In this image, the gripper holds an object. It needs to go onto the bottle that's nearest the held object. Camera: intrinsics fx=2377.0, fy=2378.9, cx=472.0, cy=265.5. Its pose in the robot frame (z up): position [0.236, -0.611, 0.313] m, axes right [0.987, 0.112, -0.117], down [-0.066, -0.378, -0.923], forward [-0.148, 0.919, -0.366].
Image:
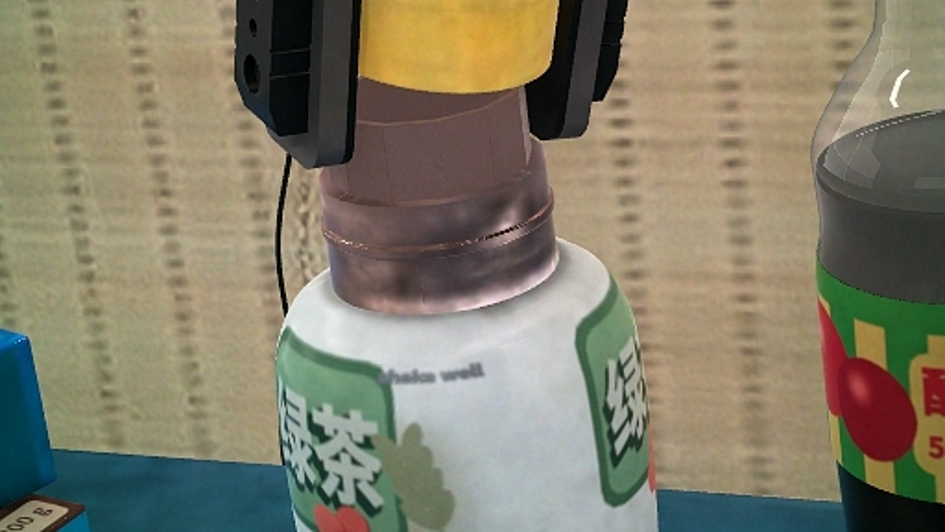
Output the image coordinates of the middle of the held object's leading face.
[432, 45]
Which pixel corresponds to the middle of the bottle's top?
[422, 91]
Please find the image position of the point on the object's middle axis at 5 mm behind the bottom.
[435, 17]
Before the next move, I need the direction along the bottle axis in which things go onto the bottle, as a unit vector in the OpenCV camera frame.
[0.12, 0.92, 0.37]
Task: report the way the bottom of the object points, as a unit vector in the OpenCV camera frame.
[-0.12, 0.88, 0.46]
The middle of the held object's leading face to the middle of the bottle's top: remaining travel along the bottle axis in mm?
7.4 mm
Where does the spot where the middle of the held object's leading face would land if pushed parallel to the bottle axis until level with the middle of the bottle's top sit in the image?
[437, 86]
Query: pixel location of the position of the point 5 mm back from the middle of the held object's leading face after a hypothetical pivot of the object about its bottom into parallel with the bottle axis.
[428, 16]
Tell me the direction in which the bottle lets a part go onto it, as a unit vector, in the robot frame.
[0.00, 0.00, -1.00]
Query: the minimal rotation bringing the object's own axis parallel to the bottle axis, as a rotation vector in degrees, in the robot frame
[-4, -14, 0]
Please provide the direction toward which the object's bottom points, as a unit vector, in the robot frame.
[-0.24, 0.07, -0.97]
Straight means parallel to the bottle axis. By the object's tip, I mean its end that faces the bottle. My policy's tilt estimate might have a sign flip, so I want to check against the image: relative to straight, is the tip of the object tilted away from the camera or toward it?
The tip is tilted away from the camera.
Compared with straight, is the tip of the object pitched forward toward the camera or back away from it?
The tip is pitched back away from the camera.
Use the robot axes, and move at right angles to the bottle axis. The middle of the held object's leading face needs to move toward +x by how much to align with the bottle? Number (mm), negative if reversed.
-2.4
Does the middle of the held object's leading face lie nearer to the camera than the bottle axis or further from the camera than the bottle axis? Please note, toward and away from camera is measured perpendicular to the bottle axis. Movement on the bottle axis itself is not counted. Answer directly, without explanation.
Further
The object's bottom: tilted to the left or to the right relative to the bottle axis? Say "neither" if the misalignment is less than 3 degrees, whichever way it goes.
Left
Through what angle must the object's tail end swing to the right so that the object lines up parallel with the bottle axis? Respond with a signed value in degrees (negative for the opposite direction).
-13
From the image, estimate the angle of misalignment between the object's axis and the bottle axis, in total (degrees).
14
